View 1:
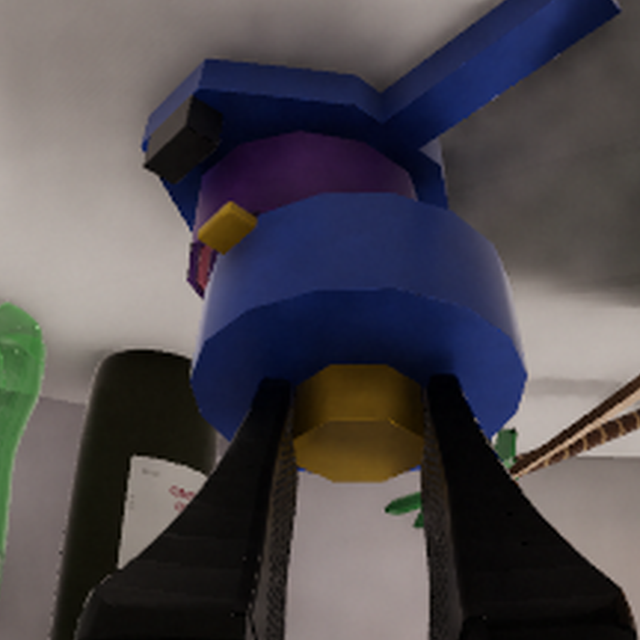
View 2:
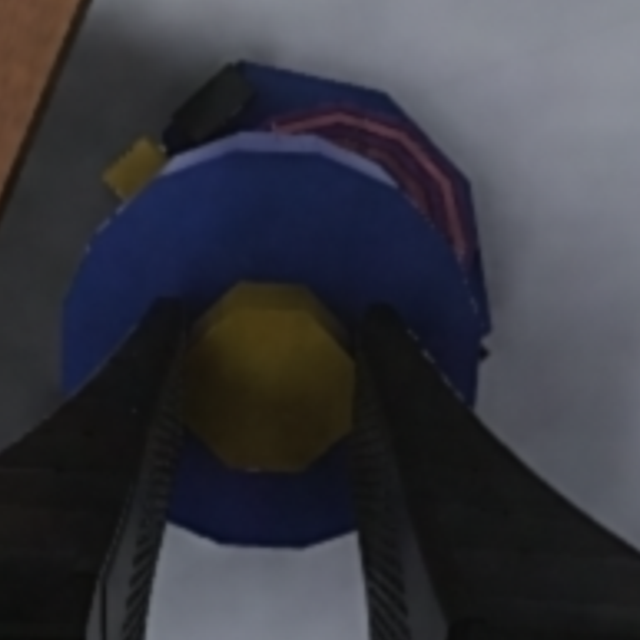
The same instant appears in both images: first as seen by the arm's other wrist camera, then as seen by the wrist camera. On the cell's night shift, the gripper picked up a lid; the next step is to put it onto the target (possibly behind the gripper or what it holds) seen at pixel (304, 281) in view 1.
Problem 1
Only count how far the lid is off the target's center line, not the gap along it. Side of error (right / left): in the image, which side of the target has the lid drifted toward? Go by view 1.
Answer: Right
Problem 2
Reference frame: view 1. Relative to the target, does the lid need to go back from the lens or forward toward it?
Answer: Back from the lens, 12.9 mm.
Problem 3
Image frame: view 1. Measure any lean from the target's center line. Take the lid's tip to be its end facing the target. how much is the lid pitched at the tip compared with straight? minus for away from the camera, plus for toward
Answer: -9°
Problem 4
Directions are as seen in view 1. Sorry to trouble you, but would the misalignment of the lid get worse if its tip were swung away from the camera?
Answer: Yes
